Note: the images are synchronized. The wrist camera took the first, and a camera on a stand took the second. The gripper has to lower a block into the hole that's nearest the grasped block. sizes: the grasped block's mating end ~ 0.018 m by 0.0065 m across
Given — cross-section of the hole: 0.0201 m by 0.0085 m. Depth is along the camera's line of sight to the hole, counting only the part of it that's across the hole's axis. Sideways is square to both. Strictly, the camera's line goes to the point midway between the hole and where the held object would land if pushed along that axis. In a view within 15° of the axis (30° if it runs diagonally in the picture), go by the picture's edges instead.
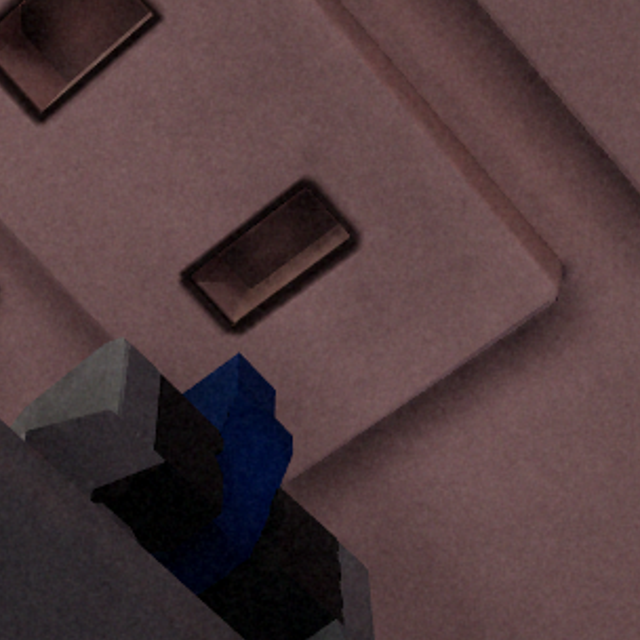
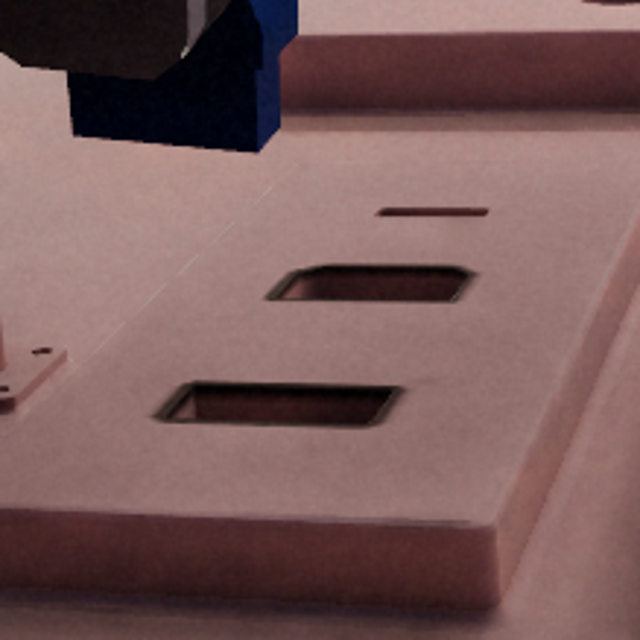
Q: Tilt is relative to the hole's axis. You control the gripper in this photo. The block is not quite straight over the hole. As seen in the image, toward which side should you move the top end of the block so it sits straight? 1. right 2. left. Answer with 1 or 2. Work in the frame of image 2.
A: 2

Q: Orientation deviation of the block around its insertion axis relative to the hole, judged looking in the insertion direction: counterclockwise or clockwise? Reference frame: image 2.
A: clockwise

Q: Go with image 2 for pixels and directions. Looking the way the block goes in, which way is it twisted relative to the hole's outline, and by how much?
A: Clockwise, 2°

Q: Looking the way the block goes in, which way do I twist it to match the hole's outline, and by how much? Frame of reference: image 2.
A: Counterclockwise, 2°

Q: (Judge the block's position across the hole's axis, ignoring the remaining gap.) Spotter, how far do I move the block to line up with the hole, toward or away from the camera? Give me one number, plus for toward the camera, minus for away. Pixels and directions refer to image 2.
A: -1.1 mm

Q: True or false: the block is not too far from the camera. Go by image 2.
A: True

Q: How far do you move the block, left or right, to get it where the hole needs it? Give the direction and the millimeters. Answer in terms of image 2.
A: 7.2 mm right

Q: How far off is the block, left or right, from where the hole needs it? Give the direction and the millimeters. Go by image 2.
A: 7.2 mm left

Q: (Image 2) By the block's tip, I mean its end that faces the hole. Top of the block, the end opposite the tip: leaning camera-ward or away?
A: Camera-ward

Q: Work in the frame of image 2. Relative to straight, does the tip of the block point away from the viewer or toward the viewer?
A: away

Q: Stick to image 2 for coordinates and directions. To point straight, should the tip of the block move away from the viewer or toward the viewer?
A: toward
